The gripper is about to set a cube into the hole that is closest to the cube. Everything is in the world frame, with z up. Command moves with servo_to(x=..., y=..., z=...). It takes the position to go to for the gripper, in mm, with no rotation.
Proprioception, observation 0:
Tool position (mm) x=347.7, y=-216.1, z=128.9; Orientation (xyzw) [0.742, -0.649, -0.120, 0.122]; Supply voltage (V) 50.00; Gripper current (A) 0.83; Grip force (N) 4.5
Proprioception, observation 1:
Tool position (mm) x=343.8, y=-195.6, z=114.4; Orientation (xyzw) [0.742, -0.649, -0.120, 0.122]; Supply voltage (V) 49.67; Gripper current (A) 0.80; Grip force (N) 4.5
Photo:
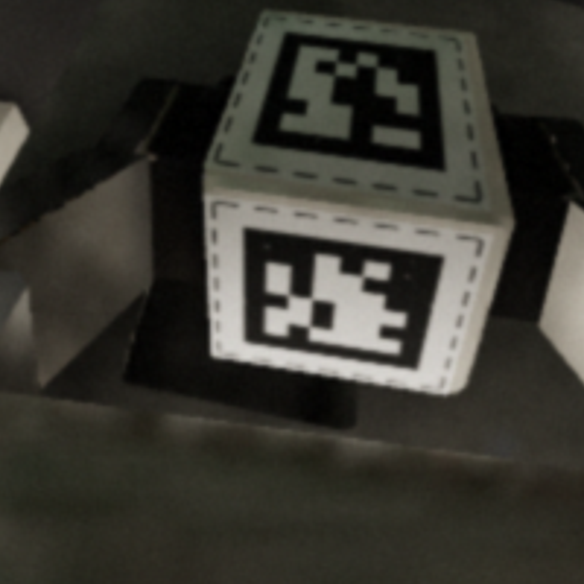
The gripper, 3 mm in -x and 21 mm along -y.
servo_to(x=340.8, y=-216.6, z=114.4)
